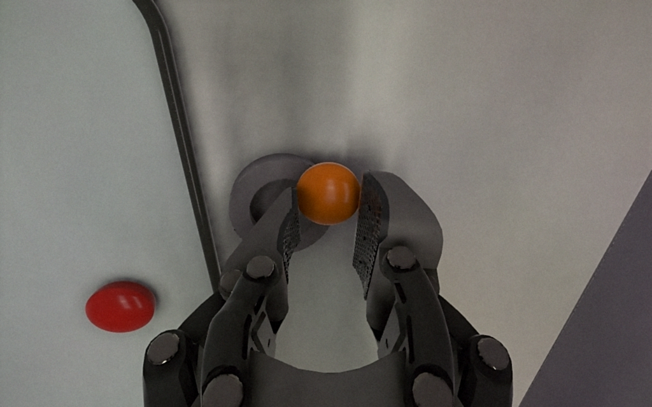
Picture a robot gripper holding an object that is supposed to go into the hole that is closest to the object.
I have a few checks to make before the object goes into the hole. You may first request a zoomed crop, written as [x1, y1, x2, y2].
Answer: [180, 50, 420, 290]
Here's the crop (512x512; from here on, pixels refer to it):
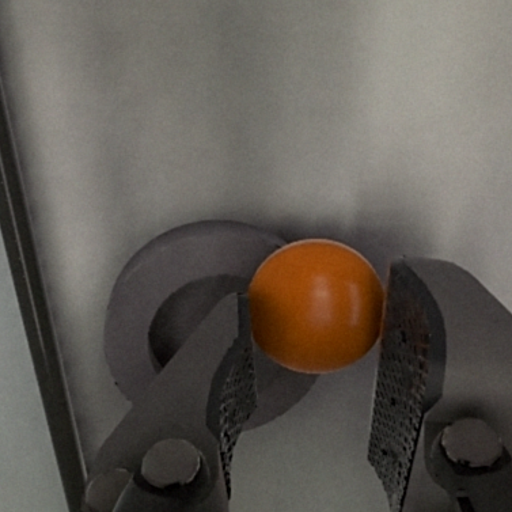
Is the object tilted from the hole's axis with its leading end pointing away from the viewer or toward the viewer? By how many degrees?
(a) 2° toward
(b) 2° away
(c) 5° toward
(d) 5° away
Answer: d
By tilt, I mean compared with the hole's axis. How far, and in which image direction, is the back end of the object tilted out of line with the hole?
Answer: 12° to the left
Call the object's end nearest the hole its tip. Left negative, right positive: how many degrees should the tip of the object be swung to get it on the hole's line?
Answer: -12°
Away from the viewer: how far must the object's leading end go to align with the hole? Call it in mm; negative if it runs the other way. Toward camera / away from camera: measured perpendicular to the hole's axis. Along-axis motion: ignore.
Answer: 5
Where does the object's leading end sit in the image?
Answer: [315, 300]
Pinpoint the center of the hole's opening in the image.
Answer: [222, 342]
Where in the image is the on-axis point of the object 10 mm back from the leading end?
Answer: [316, 318]
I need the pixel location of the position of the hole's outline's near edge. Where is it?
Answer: [195, 279]
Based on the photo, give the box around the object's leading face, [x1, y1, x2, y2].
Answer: [250, 237, 381, 358]
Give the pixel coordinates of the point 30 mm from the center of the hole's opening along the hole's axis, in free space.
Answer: [236, 413]
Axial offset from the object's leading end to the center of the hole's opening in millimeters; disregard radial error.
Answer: 6 mm
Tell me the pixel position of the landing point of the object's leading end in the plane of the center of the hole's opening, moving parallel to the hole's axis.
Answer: [309, 290]
